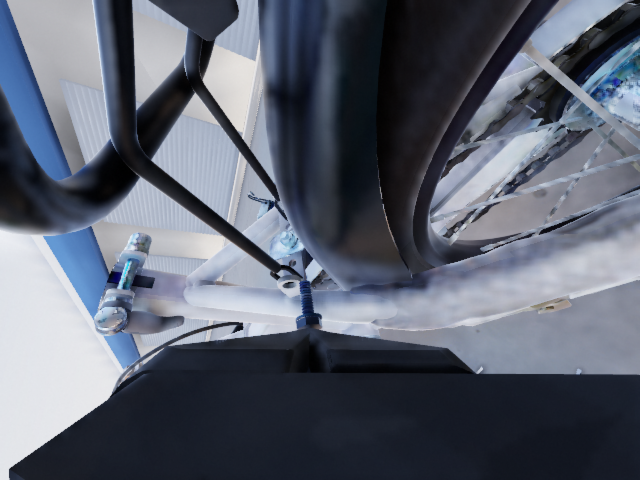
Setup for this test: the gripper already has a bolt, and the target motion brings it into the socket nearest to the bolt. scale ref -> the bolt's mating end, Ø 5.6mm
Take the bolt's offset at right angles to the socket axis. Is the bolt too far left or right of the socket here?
right

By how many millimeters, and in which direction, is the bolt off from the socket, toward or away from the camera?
5.1 mm toward the camera

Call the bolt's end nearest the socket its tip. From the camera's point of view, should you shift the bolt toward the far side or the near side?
The far side
